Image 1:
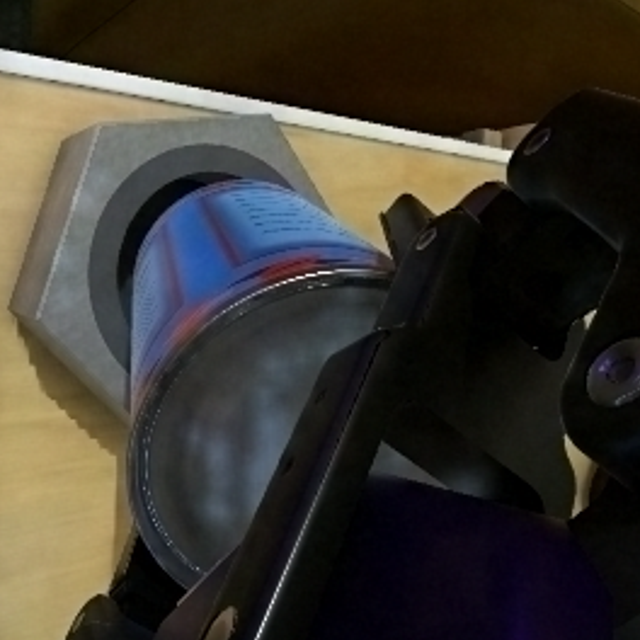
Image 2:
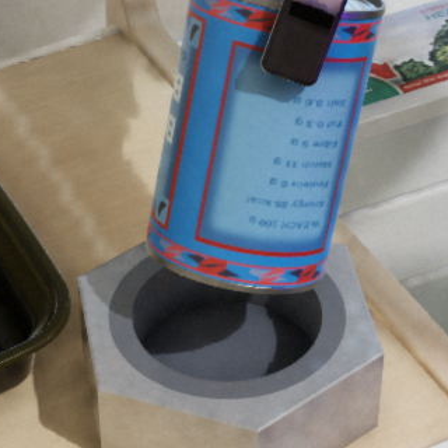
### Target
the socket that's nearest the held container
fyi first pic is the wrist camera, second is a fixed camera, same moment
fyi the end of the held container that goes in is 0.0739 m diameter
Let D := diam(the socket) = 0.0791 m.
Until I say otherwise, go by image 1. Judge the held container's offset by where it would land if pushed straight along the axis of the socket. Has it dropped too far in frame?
Yes
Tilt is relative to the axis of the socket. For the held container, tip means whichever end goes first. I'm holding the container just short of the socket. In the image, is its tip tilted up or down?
Up
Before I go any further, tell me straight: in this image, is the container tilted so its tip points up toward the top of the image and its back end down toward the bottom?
Yes
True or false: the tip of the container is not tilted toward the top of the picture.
False
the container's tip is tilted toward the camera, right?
no
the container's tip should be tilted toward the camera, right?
yes
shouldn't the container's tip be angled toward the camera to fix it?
yes
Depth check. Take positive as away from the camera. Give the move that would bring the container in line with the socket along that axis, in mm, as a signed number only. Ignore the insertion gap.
+4.2
